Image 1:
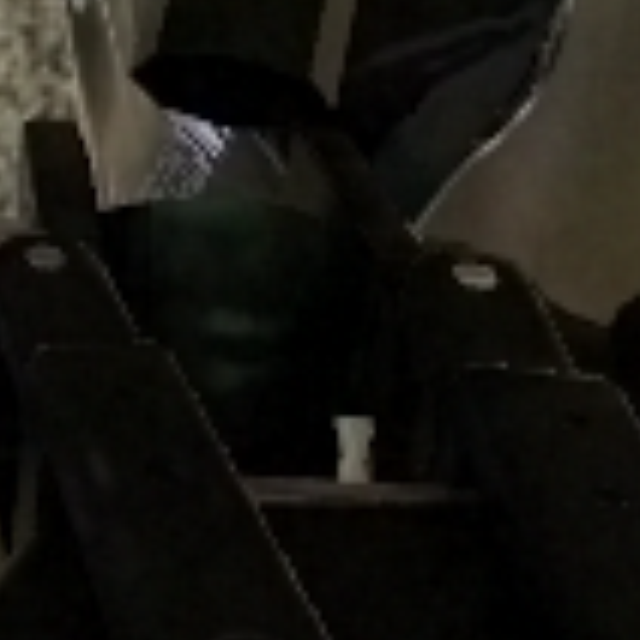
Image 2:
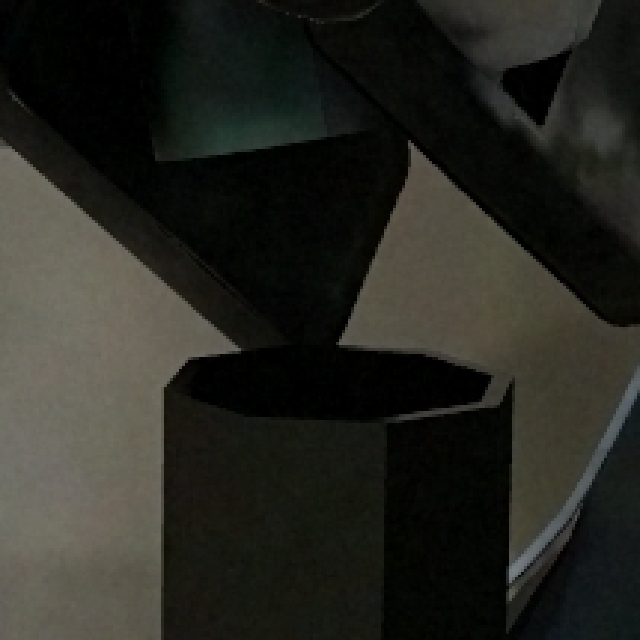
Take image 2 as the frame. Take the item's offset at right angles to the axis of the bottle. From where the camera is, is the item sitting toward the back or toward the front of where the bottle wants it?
back
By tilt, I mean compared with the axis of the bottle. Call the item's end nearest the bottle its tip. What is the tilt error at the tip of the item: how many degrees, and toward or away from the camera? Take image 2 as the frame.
7° toward the camera
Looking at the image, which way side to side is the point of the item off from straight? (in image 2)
Right
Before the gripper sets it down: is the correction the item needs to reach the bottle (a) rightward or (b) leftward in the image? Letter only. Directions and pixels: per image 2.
b
